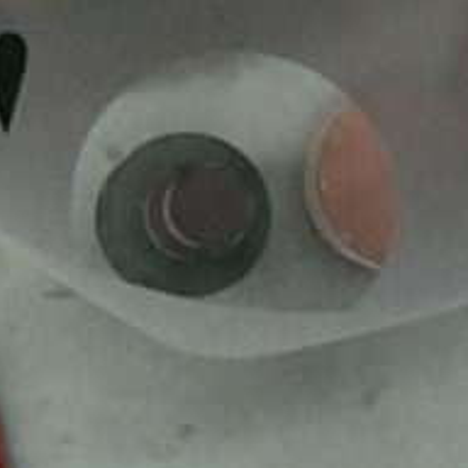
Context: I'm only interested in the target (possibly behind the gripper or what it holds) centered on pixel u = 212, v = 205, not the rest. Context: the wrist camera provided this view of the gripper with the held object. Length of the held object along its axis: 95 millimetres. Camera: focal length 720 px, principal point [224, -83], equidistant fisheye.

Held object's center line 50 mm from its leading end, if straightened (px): [328, 156]
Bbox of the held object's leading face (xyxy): [72, 51, 395, 358]
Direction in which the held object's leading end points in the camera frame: [-0.02, 0.58, 0.81]
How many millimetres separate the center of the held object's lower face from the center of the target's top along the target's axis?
Hard to tell when looking along the axis: probably 22 to 36 mm. A look from the side would settle it.
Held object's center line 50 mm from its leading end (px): [255, 65]
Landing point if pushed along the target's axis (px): [212, 205]
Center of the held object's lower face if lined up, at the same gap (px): [233, 196]
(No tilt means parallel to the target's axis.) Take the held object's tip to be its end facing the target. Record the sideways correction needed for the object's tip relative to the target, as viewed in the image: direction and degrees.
Left, 7°
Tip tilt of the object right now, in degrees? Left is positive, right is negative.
-7°
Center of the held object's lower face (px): [234, 196]
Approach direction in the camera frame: [-0.15, 0.44, 0.89]
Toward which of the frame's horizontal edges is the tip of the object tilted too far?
Toward the bottom edge
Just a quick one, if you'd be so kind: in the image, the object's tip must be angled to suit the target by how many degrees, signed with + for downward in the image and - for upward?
-10°
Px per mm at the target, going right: 5.4
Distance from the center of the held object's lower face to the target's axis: 0.2 mm
